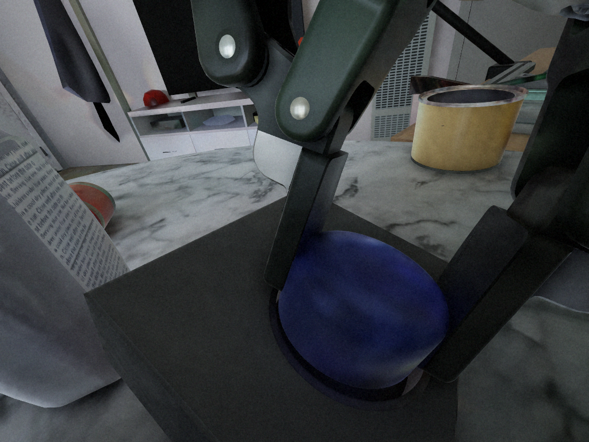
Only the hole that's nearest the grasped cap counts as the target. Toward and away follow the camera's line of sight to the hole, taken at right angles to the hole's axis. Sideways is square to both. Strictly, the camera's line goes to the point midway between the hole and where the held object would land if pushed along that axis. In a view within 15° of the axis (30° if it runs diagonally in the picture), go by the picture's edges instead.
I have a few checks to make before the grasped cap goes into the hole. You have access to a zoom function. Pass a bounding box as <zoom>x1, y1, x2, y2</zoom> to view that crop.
<zoom>180, 112, 510, 442</zoom>
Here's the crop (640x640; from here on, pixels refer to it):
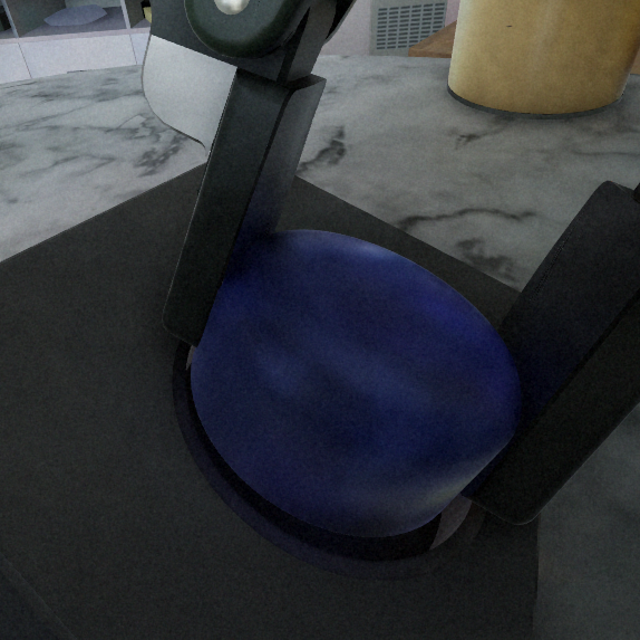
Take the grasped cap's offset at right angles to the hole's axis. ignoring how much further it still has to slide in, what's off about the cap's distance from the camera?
it's too close
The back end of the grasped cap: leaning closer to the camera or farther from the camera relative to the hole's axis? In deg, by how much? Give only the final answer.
5° farther
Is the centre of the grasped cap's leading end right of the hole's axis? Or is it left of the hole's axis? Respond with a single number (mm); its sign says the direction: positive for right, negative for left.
-0.8
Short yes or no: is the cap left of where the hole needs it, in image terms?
Yes
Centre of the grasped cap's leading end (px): (323, 393)
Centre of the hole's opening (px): (330, 391)
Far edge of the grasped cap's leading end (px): (362, 327)
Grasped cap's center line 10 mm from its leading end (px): (349, 342)
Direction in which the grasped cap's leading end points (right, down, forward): [-0.25, 0.85, 0.47]
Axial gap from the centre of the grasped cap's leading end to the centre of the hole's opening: 3.0 mm
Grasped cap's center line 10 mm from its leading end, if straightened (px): (349, 347)
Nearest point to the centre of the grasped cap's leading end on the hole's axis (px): (337, 379)
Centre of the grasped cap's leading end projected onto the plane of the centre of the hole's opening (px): (315, 405)
